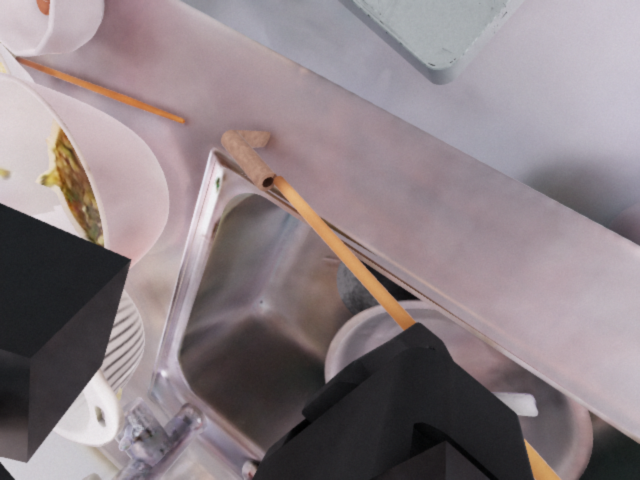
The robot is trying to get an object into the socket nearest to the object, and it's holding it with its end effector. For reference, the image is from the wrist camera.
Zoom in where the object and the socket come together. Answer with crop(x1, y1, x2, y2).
crop(220, 140, 320, 240)
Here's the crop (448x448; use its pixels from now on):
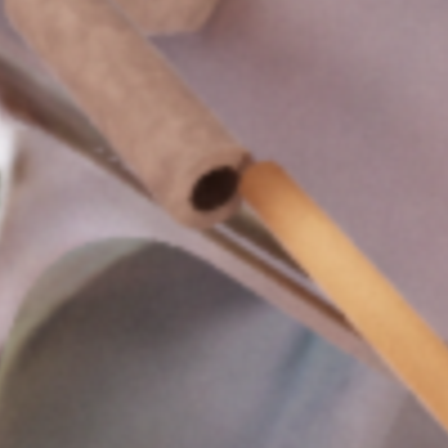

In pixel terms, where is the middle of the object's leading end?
(256, 176)

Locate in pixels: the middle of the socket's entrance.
(214, 189)

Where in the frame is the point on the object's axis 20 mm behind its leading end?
(340, 270)

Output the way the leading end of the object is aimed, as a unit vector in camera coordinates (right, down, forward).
[-0.61, -0.69, 0.38]

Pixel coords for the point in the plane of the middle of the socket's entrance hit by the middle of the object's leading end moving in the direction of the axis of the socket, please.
(249, 168)

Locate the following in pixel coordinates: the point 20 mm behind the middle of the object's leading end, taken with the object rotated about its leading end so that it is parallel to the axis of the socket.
(339, 270)

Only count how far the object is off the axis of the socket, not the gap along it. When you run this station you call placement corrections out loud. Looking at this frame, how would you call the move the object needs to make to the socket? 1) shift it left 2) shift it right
1

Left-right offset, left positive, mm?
-5.5 mm

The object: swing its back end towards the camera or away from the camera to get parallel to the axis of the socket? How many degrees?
0°

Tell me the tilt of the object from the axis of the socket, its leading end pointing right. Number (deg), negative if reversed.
0
